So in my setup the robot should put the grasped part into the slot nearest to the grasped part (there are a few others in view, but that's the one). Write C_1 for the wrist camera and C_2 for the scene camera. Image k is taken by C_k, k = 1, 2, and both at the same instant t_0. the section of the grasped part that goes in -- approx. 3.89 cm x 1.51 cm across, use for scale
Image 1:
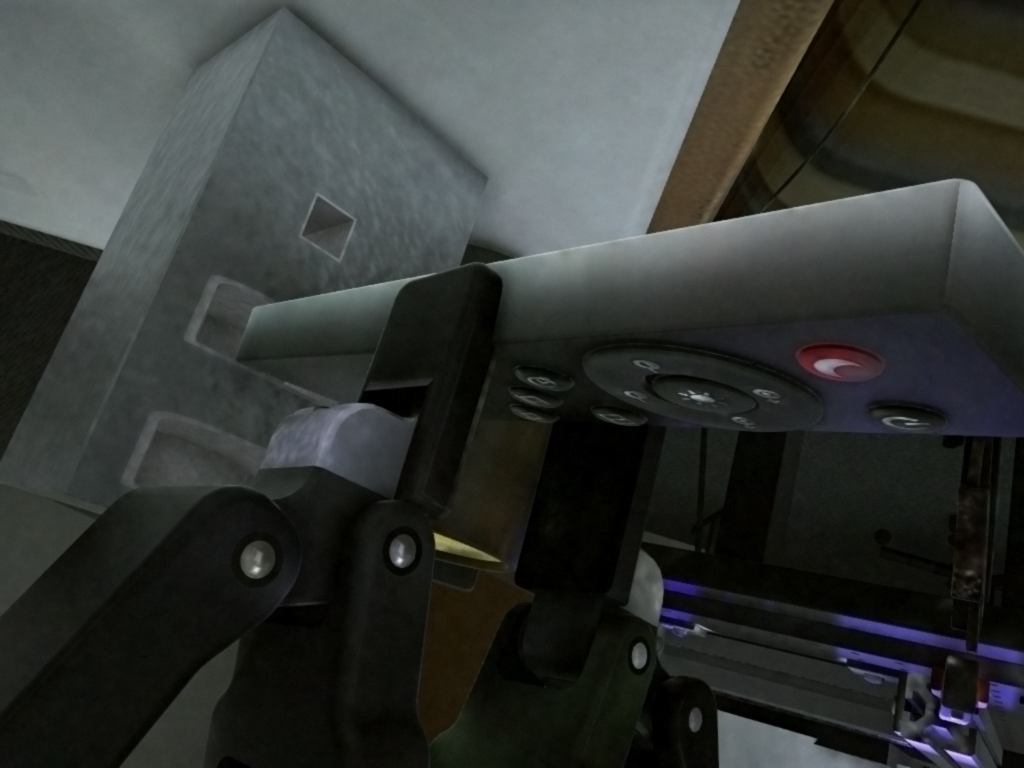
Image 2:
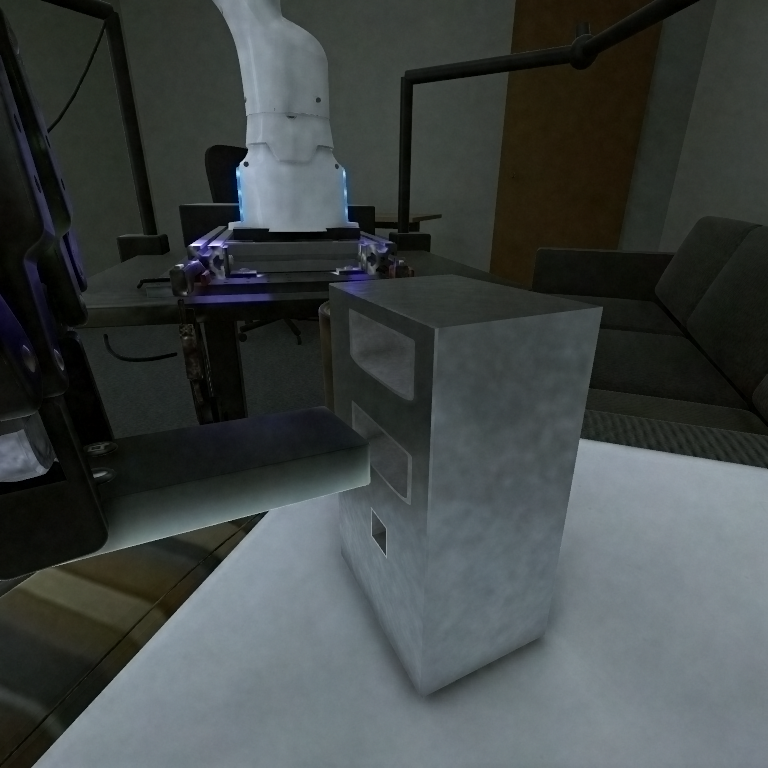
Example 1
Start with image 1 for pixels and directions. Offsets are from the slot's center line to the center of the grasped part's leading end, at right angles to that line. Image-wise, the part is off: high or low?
Low
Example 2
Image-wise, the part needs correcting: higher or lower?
Higher
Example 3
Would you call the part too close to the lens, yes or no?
No
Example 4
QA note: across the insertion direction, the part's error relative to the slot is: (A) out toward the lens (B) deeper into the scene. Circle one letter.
B
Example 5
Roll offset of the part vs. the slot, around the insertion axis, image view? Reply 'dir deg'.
ccw 4.3
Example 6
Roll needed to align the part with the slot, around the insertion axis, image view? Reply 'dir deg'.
cw 4.3
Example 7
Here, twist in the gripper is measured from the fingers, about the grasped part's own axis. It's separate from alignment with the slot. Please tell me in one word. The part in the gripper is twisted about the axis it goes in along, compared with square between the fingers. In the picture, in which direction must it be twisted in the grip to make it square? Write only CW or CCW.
CW
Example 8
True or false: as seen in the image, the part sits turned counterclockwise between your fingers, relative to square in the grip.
True
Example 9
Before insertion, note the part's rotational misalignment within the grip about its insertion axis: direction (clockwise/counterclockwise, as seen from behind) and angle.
Counterclockwise, 6.5°
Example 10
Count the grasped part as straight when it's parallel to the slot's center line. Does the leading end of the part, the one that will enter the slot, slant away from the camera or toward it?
away
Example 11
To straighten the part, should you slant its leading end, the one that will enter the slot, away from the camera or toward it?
toward
